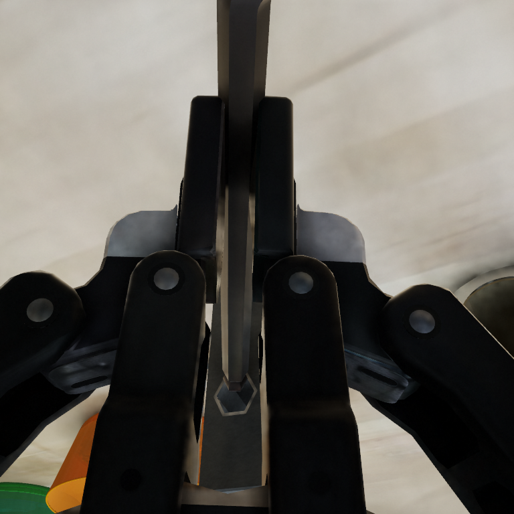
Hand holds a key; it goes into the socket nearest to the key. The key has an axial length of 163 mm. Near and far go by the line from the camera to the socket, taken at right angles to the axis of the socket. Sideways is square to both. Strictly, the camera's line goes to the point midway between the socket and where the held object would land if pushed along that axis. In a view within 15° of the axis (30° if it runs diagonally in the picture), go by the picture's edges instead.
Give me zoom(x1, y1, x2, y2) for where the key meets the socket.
zoom(150, 320, 280, 450)
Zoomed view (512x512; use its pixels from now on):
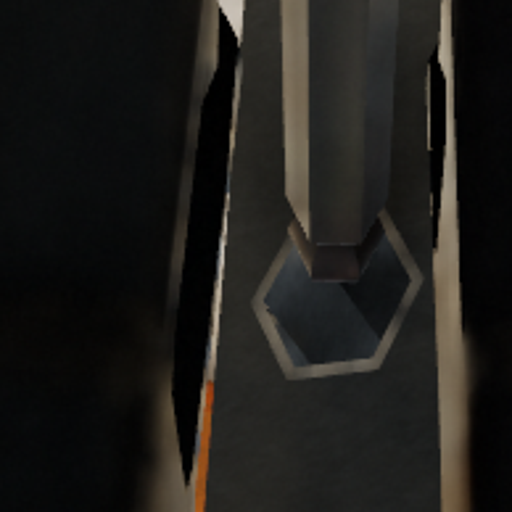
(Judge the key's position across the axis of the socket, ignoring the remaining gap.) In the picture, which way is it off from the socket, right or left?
right
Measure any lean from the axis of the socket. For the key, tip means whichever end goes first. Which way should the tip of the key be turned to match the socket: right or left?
Right
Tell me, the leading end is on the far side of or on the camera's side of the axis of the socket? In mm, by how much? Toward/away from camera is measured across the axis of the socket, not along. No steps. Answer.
Far side, 3 mm
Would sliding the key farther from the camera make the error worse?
Yes
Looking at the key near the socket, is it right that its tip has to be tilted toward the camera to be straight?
Yes
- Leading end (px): (336, 250)
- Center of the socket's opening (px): (336, 291)
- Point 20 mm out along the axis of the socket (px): (262, 187)
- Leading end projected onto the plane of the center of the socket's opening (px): (340, 256)
